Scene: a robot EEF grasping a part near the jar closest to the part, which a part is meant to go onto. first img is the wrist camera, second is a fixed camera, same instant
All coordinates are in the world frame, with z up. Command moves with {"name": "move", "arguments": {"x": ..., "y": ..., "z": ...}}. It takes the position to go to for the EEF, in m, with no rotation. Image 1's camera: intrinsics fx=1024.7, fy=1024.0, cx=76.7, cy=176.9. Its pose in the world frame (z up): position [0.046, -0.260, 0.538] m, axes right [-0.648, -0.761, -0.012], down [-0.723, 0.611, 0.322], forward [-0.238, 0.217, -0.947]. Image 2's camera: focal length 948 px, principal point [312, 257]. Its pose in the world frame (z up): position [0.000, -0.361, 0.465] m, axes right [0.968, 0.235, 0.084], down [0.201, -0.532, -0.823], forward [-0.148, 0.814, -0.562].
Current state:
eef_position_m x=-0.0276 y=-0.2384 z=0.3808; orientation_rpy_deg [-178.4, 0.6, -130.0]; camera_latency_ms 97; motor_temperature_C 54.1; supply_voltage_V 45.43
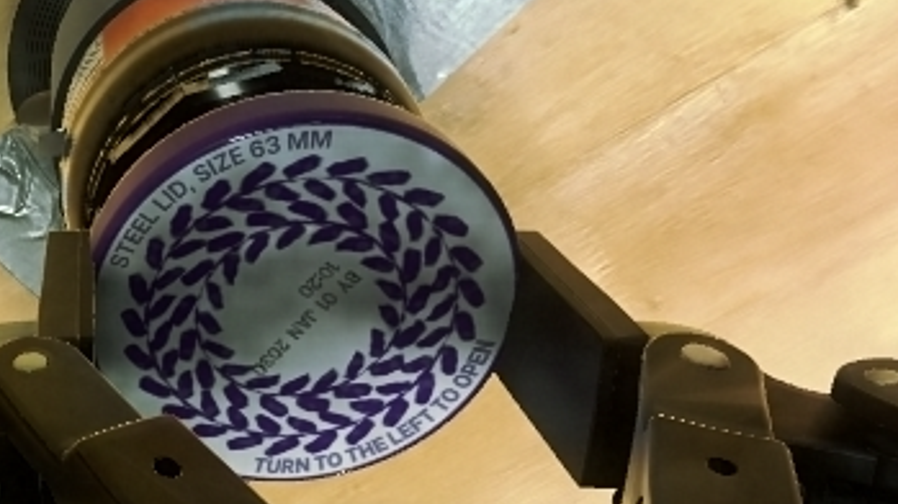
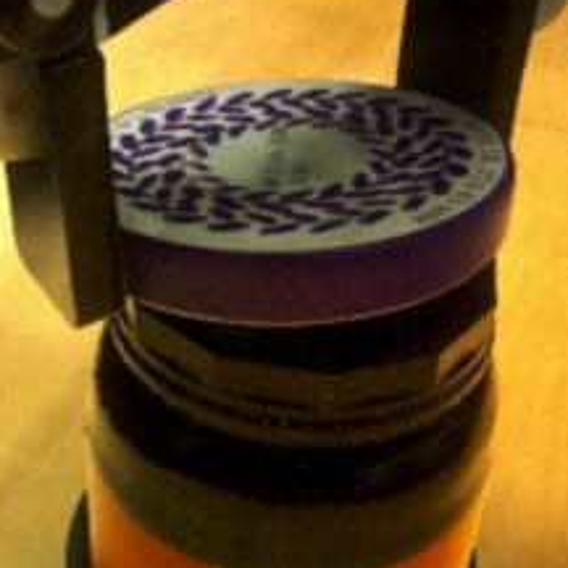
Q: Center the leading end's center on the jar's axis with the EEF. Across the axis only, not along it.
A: {"name": "move", "arguments": {"x": -0.0241, "y": -0.2389, "z": 0.3808}}
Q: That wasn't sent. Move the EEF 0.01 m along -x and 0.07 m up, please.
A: {"name": "move", "arguments": {"x": -0.0376, "y": -0.2384, "z": 0.4508}}
